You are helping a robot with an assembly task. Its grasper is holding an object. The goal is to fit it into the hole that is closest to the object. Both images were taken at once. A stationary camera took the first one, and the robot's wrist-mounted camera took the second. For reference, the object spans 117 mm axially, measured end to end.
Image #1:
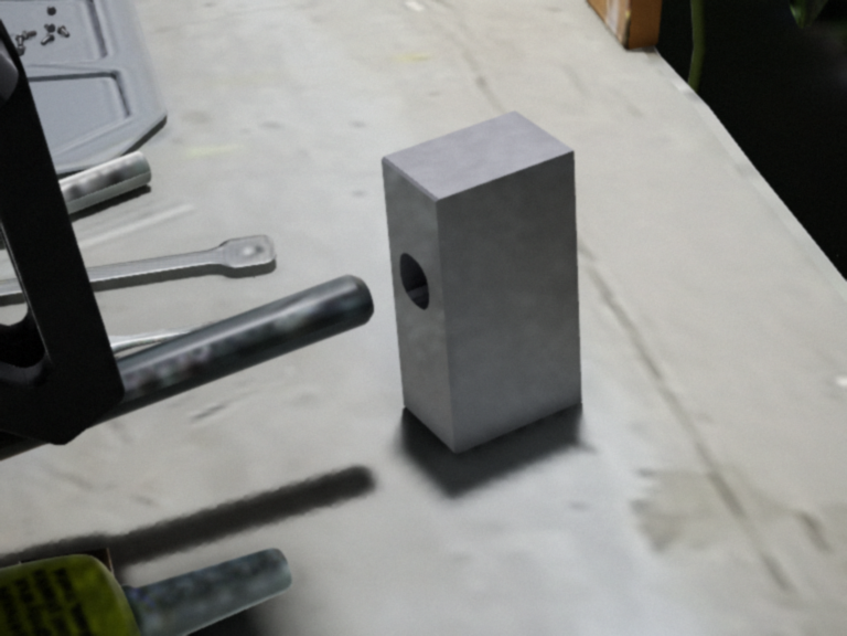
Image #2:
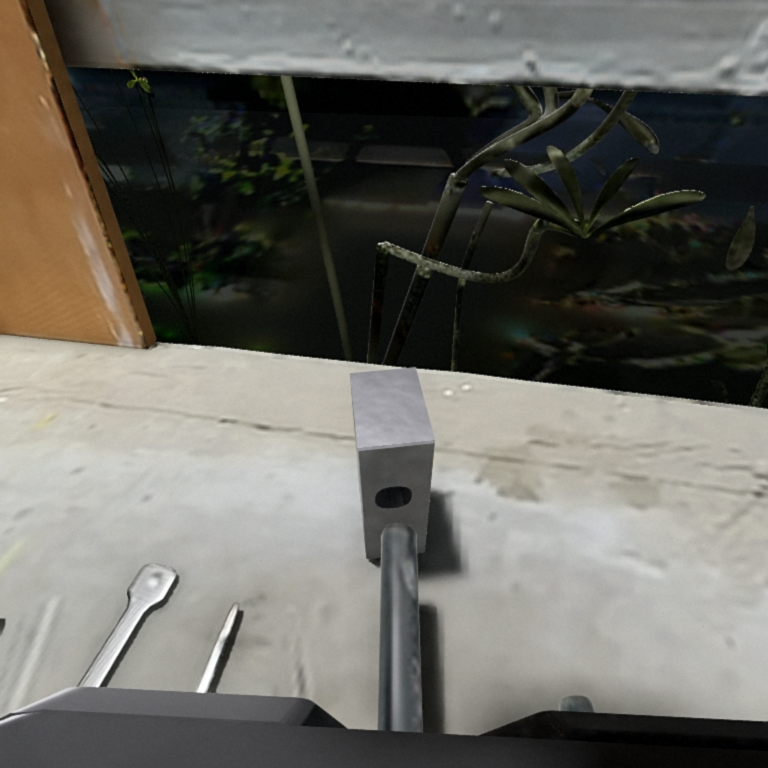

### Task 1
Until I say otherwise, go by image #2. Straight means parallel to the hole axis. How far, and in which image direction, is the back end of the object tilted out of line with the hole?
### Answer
9° to the left

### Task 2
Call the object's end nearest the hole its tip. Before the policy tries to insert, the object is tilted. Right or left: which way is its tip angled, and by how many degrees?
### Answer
Right, 9 degrees

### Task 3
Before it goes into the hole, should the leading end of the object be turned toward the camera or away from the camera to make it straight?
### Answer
away

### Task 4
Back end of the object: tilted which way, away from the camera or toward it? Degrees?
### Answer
Away from the camera, 5°

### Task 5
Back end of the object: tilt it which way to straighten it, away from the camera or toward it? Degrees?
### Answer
Toward the camera, 5°

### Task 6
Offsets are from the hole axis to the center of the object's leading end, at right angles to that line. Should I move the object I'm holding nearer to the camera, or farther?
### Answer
I should move it farther.

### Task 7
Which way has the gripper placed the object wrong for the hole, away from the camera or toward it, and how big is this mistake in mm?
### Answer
Toward the camera, 0.8 mm.
